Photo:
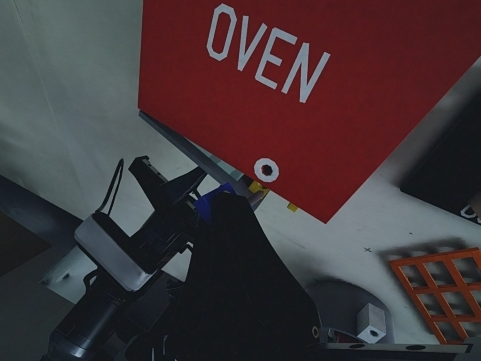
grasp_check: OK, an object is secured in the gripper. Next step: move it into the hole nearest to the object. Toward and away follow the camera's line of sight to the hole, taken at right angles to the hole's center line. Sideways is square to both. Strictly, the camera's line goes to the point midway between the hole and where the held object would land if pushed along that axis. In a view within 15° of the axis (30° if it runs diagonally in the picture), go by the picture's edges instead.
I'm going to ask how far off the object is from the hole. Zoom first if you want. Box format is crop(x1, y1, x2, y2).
crop(210, 140, 310, 240)
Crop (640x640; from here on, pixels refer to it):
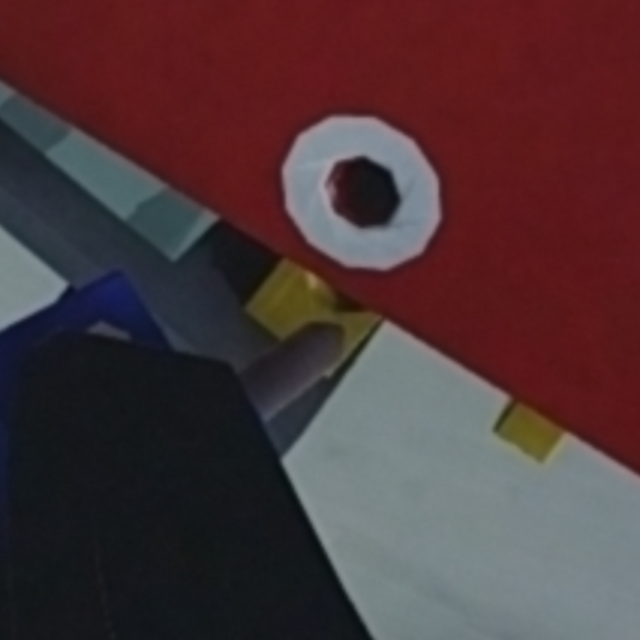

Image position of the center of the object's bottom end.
[338, 331]

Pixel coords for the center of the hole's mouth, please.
[359, 194]

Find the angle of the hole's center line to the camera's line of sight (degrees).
31

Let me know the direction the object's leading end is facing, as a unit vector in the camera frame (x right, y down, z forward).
[0.54, -0.30, 0.79]

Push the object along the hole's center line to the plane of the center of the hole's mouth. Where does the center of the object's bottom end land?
[375, 282]

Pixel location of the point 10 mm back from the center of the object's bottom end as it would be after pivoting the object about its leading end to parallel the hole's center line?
[306, 373]

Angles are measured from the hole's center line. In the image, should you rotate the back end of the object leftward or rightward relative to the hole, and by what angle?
Rightward, 9°

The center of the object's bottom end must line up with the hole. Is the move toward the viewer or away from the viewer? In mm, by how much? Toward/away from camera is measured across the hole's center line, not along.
8.6 mm toward

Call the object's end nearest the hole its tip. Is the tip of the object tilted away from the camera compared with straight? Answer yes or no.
yes

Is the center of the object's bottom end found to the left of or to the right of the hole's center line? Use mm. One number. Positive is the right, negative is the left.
8.4
